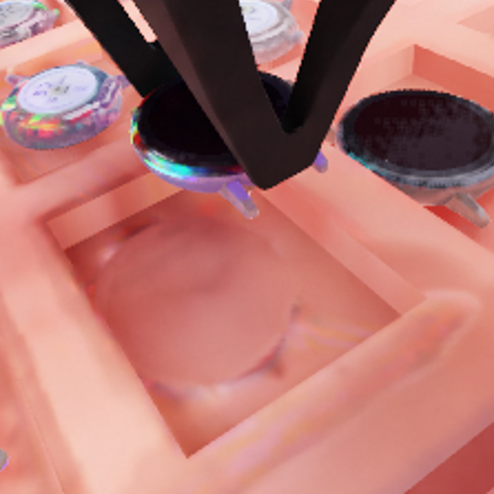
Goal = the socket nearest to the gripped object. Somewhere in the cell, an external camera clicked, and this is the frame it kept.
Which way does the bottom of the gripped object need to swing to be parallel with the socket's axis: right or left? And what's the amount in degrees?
Left, 1°
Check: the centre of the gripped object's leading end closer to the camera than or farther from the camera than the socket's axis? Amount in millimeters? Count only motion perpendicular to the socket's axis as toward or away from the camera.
Farther, 25.1 mm
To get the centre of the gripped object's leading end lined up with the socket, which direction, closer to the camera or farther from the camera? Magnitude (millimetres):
Closer, 25.1 mm
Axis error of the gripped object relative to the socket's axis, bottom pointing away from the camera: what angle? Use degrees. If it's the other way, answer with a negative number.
1
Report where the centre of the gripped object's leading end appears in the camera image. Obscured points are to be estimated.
(220, 145)
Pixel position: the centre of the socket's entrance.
(212, 256)
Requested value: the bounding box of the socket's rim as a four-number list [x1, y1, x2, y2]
[46, 133, 428, 465]
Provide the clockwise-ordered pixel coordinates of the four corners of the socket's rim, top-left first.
(46, 222), (226, 133), (428, 299), (188, 465)
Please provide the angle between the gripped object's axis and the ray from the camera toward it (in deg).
50°
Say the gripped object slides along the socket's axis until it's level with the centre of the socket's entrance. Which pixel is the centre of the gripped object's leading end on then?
(224, 178)
